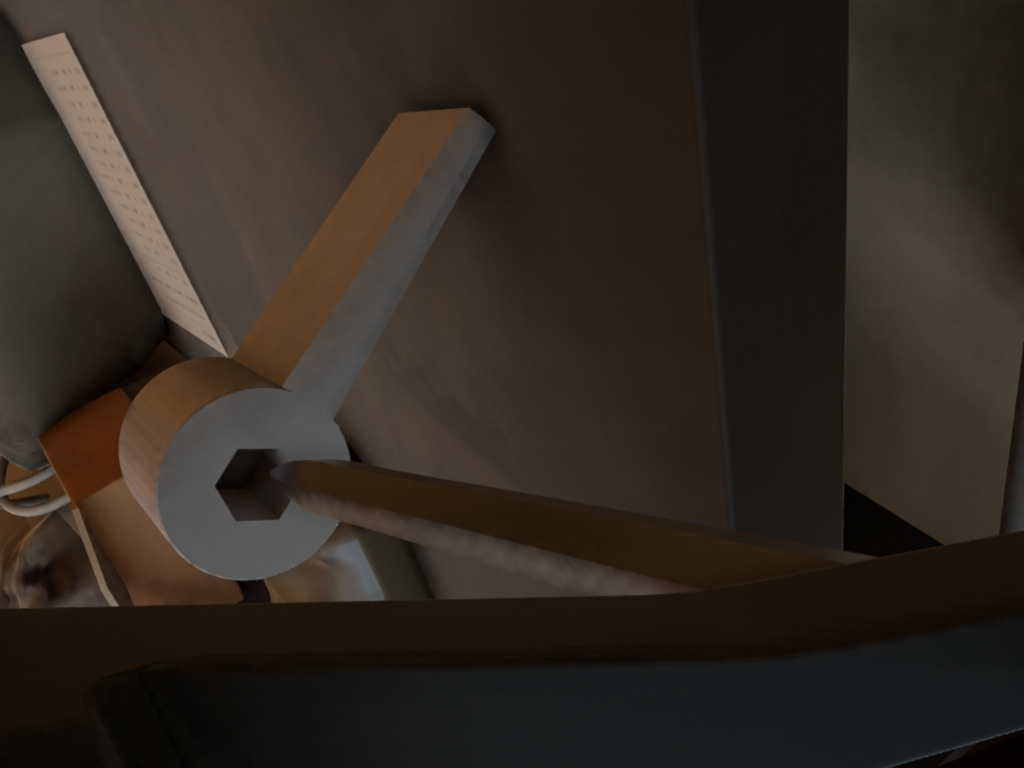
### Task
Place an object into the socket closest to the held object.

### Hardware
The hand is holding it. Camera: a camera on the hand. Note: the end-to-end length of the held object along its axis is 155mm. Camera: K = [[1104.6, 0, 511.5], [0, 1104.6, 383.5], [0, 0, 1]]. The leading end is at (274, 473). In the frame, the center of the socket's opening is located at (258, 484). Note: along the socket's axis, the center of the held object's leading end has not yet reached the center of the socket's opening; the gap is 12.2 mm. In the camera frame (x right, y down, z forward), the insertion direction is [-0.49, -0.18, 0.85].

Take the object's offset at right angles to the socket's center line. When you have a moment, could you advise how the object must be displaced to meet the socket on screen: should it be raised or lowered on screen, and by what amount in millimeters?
Lowered, 5.2 mm

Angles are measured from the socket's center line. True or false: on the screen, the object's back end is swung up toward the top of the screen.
True

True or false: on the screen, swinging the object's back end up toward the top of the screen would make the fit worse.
True
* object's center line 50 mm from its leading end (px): (423, 508)
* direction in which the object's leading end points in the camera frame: [-0.53, -0.01, 0.84]
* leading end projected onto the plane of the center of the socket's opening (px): (251, 455)
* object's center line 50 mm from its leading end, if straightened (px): (406, 578)
